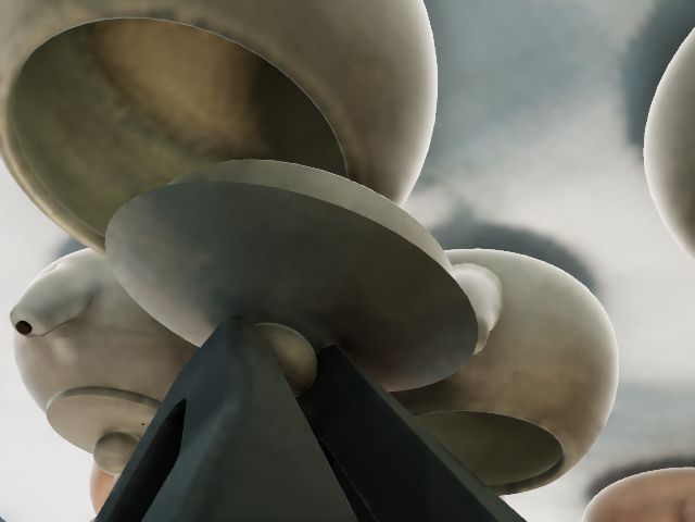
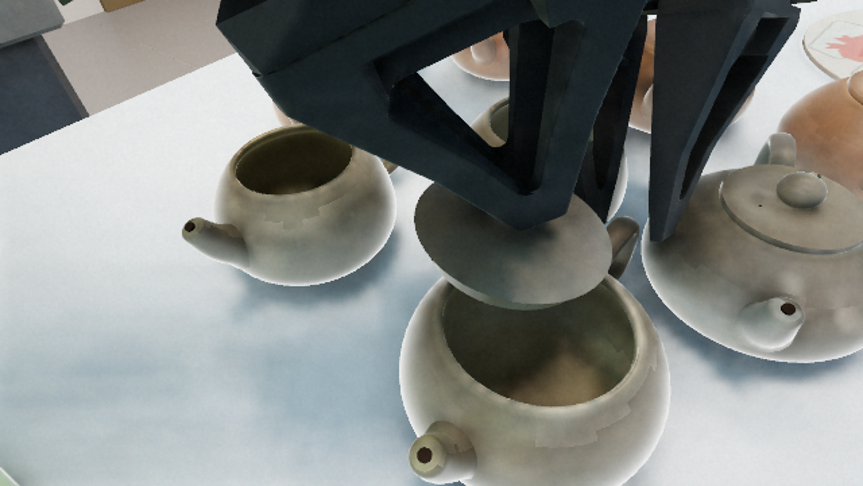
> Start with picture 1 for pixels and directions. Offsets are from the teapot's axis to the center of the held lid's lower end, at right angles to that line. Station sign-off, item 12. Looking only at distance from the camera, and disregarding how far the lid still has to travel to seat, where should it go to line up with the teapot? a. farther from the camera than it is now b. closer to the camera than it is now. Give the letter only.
b
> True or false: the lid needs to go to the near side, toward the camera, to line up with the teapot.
True
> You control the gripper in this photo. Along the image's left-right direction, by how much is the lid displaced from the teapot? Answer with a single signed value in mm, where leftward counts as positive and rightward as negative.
-23.1 mm
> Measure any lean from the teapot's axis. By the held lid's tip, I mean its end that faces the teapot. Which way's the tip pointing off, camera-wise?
Toward the camera.
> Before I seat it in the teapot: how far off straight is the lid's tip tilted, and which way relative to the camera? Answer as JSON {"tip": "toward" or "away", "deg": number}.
{"tip": "toward", "deg": 9}
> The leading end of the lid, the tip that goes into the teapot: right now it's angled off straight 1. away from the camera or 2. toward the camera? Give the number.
2
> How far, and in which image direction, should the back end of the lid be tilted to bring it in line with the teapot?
3° to the right
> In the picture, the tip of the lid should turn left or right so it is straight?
left
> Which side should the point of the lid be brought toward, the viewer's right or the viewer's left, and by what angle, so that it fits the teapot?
The viewer's left, 3°
